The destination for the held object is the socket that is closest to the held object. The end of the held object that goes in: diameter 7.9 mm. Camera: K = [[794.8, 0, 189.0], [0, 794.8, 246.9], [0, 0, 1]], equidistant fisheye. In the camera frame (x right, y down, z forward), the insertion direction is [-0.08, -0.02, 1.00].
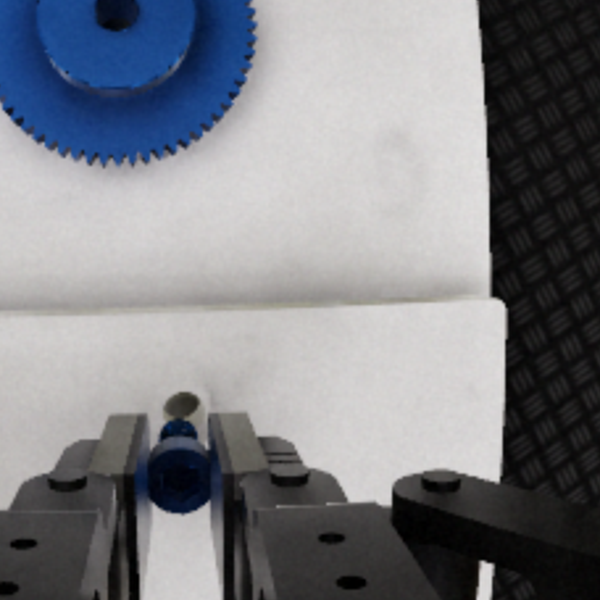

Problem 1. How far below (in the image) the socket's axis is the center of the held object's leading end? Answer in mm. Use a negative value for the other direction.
+3.0

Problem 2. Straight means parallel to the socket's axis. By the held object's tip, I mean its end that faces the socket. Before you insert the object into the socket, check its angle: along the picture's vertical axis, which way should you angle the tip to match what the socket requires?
Down

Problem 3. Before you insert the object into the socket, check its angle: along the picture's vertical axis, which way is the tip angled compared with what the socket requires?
Up

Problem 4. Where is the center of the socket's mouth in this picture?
(184, 412)

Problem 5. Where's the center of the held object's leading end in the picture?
(178, 436)

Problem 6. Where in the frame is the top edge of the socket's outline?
(184, 392)

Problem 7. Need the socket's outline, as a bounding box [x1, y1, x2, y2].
[163, 392, 204, 432]

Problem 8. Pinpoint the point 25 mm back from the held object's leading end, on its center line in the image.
(179, 476)

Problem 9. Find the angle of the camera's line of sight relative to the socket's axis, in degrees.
14°

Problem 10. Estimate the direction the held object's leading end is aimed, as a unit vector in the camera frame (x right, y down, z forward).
[-0.02, -0.05, 1.00]

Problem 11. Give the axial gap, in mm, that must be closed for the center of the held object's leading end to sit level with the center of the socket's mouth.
Can't tell exactly from nearly end-on: probably 0 to 14 mm. A side view would settle it.

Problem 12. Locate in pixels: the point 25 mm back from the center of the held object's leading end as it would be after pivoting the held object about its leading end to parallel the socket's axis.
(187, 472)

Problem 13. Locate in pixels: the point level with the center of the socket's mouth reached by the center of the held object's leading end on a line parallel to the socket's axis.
(175, 426)
